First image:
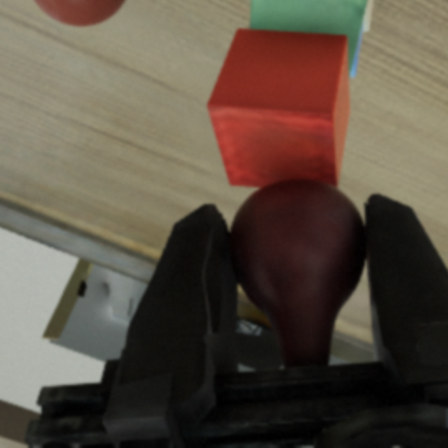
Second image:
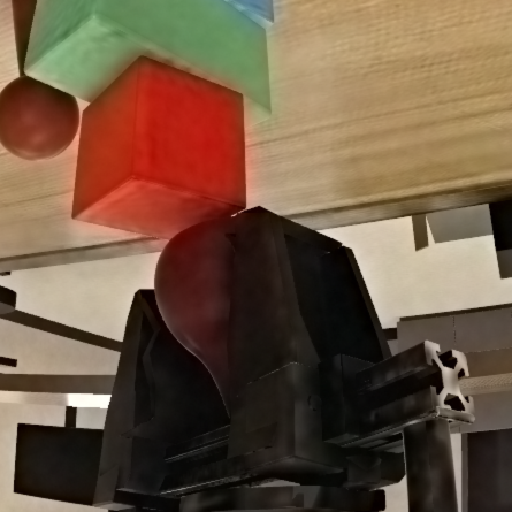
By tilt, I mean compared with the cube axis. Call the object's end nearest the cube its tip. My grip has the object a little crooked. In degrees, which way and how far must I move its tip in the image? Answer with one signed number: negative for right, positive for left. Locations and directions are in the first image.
-13°
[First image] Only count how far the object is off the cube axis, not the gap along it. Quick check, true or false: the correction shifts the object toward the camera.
True
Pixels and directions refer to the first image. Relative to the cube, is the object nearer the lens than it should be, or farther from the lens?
Farther
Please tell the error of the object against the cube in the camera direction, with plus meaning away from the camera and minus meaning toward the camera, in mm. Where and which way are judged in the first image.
+13.2 mm
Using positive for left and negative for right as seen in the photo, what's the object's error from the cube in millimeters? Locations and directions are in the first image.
-8.4 mm
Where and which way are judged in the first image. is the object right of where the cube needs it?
yes
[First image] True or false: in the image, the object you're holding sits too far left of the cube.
False
